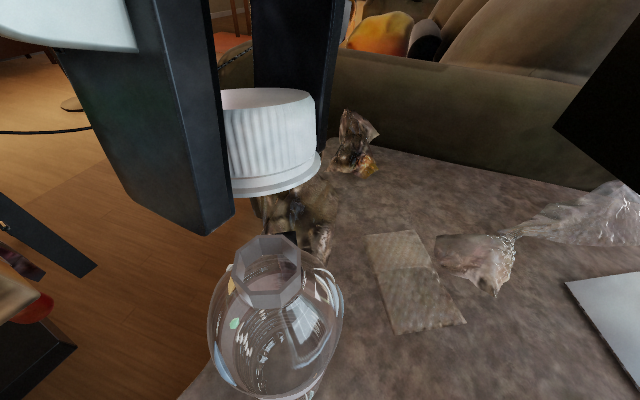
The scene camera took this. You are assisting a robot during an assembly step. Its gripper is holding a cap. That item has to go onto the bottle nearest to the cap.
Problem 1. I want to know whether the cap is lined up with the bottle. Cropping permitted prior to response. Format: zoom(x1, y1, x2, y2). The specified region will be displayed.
zoom(50, 40, 410, 400)
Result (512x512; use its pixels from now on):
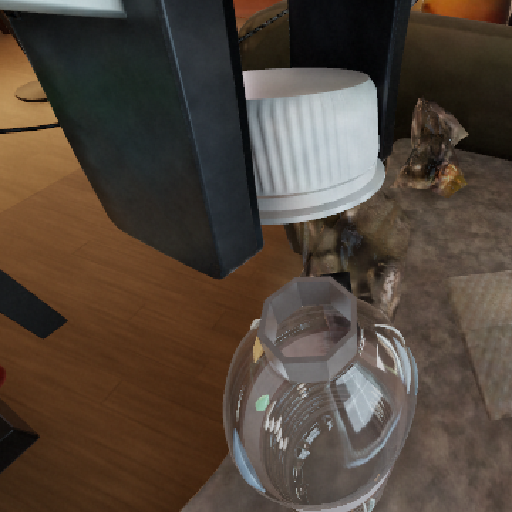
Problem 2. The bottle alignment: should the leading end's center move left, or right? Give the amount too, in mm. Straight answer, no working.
left, 2.2 mm
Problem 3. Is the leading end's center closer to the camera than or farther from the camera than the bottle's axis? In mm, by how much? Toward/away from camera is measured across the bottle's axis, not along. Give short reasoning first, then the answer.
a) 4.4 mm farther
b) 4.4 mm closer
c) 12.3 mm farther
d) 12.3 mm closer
Leading end at (295, 178), bottle at (309, 315)
Gap along the axis ≈ 37.4 mm
Pushed straight on, it lands at (315, 298)
Its miss has a component of 15.4 px farther from the camera
Scale that way ≈ 3.5 px/mm
Offset = 15.4 / 3.5 = 4.4 mm
Answer: a
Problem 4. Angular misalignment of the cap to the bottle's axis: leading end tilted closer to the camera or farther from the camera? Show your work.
If it were straight, the cap would be seen about 53° from end-on
It's seen about 67° from end-on
Its top leans 67 - 53 = 14° farther from the camera, so its leading end points closer to the camera
Answer: closer
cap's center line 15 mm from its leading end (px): (278, 84)
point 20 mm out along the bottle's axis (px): (298, 264)
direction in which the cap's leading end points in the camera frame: [0.02, 0.84, 0.54]
